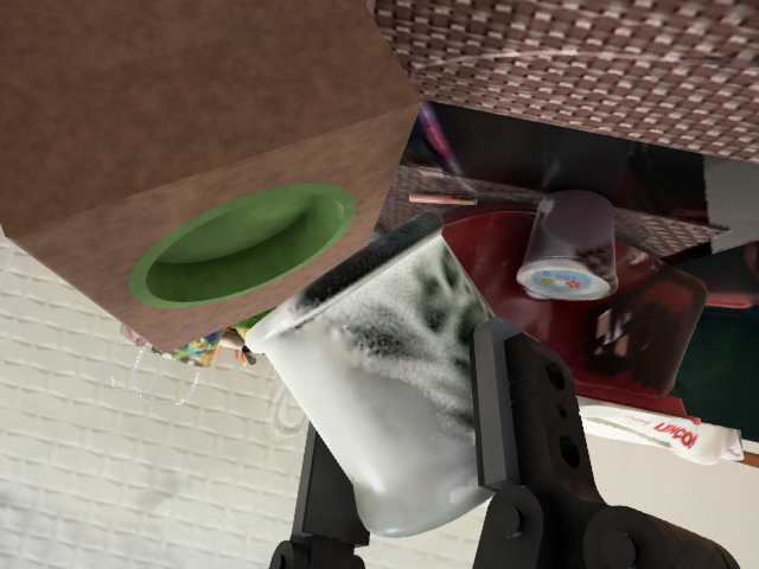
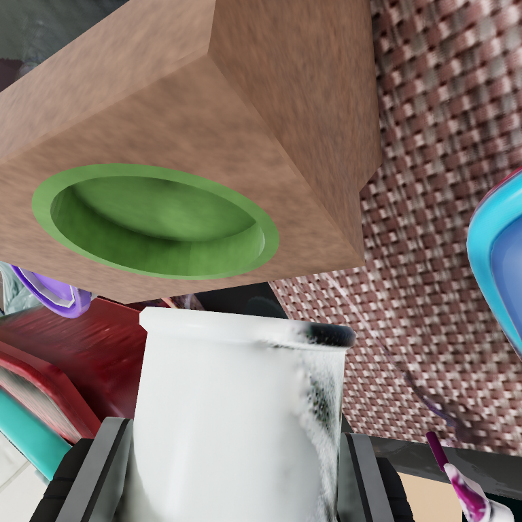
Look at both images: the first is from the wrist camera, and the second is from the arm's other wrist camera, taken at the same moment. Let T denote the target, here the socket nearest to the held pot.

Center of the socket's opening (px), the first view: (252, 253)
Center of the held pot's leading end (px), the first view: (340, 273)
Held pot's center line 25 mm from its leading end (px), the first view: (390, 346)
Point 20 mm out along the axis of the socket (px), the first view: (276, 306)
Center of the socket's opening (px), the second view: (163, 238)
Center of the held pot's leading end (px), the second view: (249, 317)
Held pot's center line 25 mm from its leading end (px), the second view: (240, 401)
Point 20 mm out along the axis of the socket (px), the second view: (154, 296)
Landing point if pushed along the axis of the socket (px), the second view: (252, 247)
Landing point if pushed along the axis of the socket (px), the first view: (304, 201)

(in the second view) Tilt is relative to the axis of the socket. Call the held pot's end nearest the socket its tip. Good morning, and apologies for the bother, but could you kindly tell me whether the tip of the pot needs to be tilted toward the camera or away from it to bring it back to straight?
Away

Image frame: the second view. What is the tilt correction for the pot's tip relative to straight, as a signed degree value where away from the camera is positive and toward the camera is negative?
+14°

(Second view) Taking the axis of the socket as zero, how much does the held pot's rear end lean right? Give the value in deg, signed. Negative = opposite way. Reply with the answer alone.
-1

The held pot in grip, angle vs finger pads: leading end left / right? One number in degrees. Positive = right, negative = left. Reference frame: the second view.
1

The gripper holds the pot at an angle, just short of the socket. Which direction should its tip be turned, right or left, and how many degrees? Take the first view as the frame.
Right, 9 degrees

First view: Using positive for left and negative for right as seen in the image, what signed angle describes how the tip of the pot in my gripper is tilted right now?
9°
